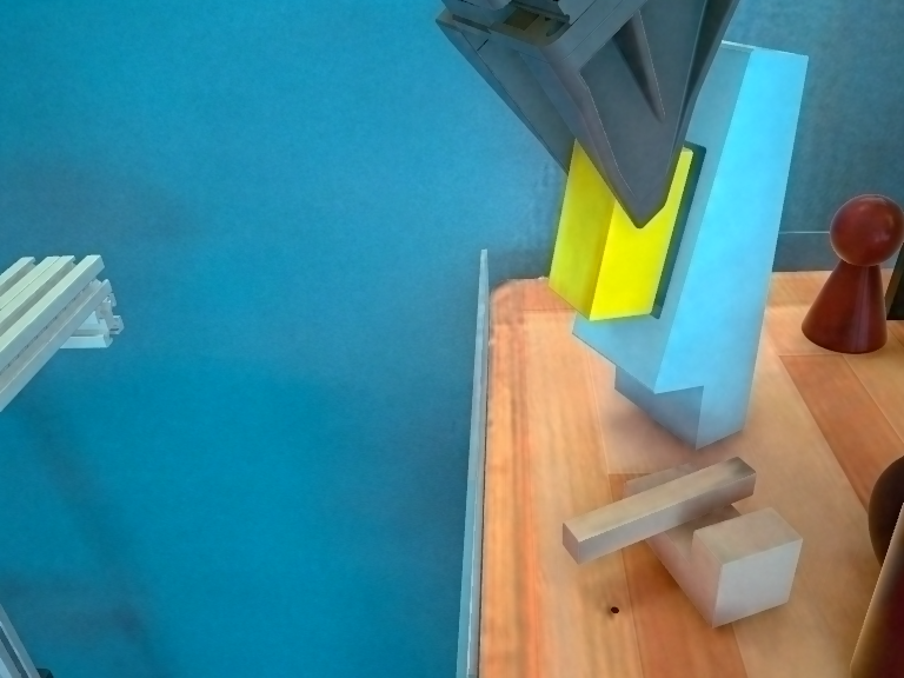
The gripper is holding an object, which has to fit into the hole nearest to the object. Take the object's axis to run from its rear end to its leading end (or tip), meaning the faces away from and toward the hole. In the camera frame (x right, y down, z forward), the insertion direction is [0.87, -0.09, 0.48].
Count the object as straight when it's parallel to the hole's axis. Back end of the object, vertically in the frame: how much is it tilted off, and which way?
2°, down
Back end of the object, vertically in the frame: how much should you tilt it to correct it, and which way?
2°, up
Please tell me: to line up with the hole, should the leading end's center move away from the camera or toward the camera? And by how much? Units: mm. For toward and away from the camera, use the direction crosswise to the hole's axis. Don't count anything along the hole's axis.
0 mm
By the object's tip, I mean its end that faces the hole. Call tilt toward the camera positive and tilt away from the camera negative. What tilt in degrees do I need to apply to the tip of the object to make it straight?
-4°
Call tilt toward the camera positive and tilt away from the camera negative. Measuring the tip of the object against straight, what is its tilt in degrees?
+4°
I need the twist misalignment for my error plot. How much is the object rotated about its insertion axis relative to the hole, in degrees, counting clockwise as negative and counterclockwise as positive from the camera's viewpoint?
-2°
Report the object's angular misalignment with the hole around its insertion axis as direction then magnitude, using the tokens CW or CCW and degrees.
CW 2
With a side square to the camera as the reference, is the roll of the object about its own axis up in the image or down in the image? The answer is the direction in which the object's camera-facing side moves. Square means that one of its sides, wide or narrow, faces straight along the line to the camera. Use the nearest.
Down
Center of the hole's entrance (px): [651, 223]
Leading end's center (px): [647, 222]
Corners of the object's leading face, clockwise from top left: [641, 127], [695, 151], [652, 314], [606, 281]
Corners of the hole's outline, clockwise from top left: [643, 126], [707, 147], [659, 320], [604, 287]
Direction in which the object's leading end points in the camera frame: [0.90, -0.11, 0.41]
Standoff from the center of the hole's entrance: 3 mm
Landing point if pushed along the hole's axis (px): [652, 221]
